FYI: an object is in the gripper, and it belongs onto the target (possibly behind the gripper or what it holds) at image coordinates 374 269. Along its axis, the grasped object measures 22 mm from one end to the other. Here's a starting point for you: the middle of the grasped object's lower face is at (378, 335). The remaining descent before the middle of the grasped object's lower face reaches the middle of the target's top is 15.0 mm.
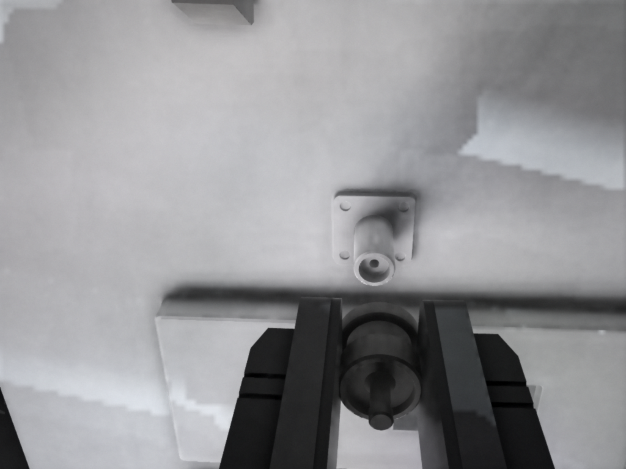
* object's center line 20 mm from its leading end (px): (380, 412)
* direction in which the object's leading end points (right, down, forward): [0.08, -0.44, 0.89]
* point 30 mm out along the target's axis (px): (376, 374)
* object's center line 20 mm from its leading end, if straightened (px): (381, 418)
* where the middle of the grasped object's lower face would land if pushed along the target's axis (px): (377, 287)

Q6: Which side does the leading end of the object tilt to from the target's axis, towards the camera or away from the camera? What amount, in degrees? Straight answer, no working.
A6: away, 4°

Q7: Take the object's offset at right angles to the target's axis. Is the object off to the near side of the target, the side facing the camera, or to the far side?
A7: far

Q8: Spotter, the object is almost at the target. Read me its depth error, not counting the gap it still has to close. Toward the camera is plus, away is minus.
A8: -4.3 mm
